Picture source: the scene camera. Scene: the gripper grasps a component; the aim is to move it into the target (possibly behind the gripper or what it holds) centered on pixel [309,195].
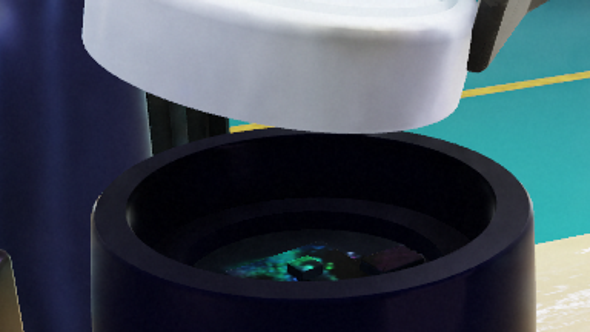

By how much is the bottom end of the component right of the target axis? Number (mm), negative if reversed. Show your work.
Leading end at (273, 57), target at (309, 195)
Gap along the axis ≈ 24.4 mm
Pushed straight in, it lands at (278, 199)
Its miss has a component of 31.1 px left
Scale that way ≈ 5.87 px/mm
Offset = 31.1 / 5.87 = 5.3 mm
Final answer: -5.3
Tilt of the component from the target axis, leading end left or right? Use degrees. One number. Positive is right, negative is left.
-12
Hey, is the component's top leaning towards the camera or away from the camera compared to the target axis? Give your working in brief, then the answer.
If it were straight, the component would be seen about 75° from end-on
It's seen about 73° from end-on
Its top leans 75 - 73 = 2° towards the camera, so its leading end points away from the camera
Final answer: Towards
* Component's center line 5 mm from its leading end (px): (278, 26)
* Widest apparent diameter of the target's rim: 366 px
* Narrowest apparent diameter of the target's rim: 145 px
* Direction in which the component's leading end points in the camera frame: [-0.16, 0.86, 0.49]
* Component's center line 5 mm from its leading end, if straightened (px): (272, 26)
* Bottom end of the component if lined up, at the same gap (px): (306, 54)
